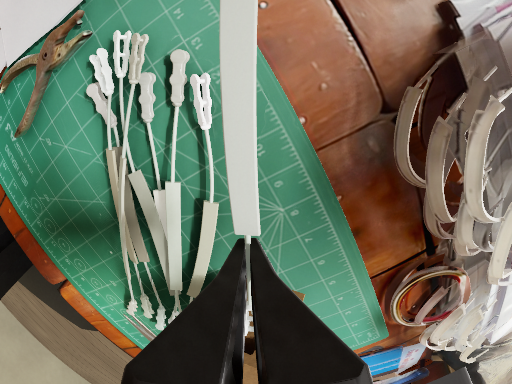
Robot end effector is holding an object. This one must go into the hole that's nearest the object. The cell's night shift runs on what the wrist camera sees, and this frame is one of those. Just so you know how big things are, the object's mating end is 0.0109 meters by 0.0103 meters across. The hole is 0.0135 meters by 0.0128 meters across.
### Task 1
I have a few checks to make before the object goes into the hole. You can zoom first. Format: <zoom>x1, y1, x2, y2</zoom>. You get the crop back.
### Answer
<zoom>210, 284, 310, 384</zoom>
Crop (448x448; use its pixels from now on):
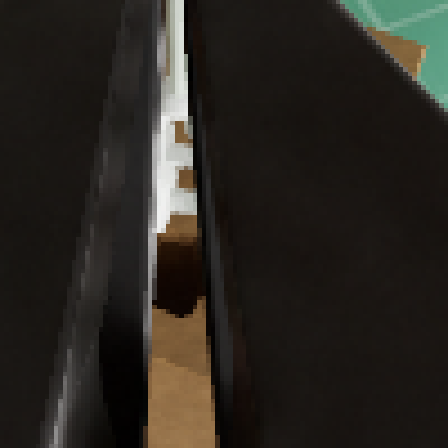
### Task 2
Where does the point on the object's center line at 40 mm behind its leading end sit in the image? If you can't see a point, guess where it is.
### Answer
(170, 58)
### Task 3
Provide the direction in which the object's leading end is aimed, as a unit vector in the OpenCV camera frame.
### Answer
[0.05, 0.85, 0.53]
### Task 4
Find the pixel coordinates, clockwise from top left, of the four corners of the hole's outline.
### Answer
(140, 214), (225, 248), (190, 321), (101, 284)
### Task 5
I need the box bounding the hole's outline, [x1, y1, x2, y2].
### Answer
[101, 214, 225, 321]
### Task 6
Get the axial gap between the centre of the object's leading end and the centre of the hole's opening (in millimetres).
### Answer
5 mm
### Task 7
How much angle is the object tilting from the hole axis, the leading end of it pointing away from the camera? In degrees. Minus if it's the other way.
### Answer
10
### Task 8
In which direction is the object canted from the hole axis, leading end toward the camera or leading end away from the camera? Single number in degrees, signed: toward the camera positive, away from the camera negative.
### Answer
-10
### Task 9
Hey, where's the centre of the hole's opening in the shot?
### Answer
(164, 266)
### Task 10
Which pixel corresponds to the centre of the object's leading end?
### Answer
(192, 216)
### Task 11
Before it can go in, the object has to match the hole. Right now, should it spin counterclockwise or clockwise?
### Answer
clockwise
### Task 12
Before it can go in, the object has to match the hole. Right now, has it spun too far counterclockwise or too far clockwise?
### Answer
counterclockwise
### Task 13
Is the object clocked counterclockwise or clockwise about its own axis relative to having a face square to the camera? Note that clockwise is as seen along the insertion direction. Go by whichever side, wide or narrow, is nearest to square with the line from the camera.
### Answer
clockwise
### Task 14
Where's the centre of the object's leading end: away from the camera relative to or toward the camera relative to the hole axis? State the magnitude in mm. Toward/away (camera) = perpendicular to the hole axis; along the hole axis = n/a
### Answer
away, 6 mm
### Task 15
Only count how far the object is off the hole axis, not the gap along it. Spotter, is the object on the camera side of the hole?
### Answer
No
